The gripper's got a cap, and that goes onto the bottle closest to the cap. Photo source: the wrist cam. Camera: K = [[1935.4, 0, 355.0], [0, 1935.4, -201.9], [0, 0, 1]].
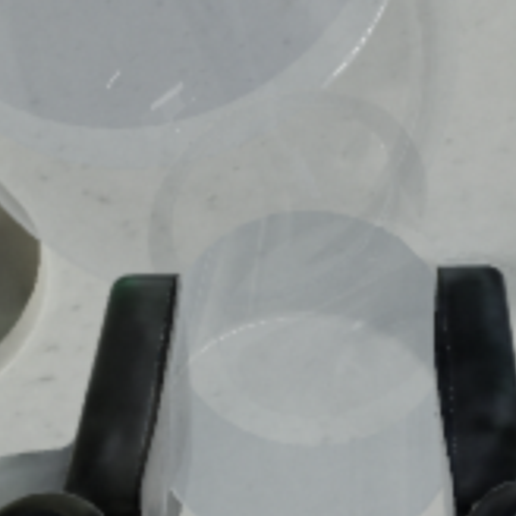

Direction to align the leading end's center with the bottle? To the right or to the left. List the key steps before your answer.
Leading end at (311, 330), bottle at (292, 222)
Gap along the axis ≈ 17.0 mm
Pushed straight on, it lands at (268, 235)
Its miss has a component of 27.4 px to the left
Scale that way ≈ 8.88 px/mm
Offset = 27.4 / 8.88 = 3.1 mm
=> Right

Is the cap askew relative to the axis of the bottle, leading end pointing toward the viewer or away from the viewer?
Away

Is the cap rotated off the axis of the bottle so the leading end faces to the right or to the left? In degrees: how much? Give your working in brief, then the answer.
Leading end at (311, 330)
10 mm back along its center line: (307, 390)
If it were straight, that would be at (338, 393)
The difference has a component of 27.7 px to the left
At about 9.98 px/mm, that's 27.7 / 9.98 = 2.8 mm
Its rear end leans asin(2.8 / 10) = 16° that way, so its leading end points to the right
=> Right, 16 degrees

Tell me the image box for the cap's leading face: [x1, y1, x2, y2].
[171, 210, 450, 445]

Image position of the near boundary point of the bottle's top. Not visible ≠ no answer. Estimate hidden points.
(243, 114)

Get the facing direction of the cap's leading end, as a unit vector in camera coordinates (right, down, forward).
[0.02, -0.35, 0.94]

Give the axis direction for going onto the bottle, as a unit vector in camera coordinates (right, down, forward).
[-0.30, -0.40, 0.87]

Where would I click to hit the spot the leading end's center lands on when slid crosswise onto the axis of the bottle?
(336, 316)

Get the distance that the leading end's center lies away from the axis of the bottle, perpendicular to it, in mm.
3.1 mm
